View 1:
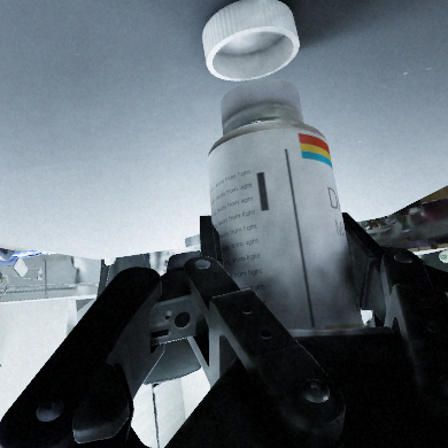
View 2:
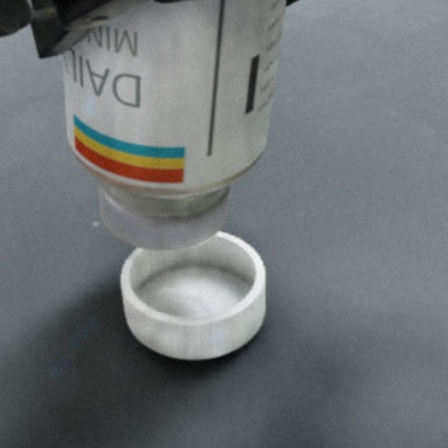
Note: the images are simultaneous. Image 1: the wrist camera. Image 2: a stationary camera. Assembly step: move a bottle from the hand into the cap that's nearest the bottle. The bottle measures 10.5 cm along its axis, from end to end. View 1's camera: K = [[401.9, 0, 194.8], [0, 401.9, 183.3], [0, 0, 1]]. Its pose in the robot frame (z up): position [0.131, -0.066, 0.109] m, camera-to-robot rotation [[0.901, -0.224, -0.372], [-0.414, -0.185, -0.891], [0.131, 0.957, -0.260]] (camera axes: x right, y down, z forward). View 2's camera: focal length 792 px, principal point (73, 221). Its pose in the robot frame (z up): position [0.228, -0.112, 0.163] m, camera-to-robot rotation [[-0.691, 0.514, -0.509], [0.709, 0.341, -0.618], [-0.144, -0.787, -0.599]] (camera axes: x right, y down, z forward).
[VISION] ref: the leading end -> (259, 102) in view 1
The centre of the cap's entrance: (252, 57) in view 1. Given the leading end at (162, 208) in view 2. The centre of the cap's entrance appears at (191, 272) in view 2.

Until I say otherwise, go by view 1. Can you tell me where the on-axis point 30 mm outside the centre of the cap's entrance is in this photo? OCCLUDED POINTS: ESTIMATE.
(264, 121)
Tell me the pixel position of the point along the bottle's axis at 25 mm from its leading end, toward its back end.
(266, 153)
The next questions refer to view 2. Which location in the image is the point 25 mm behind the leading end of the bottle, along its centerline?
(165, 133)
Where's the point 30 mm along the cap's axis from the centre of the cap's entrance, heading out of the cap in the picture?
(185, 184)
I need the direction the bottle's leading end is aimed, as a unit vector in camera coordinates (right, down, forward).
[0.04, 0.75, 0.65]
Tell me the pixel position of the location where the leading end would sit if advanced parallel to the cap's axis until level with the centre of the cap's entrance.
(166, 252)
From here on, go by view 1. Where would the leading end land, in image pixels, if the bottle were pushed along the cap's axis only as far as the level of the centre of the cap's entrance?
(253, 71)
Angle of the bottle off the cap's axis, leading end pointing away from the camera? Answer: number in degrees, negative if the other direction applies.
+6
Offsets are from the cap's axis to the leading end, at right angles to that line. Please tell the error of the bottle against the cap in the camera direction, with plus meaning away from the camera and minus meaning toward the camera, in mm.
+11.6 mm
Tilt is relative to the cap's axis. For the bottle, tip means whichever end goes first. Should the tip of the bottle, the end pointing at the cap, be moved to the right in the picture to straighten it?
No
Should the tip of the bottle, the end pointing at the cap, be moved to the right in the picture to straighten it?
No
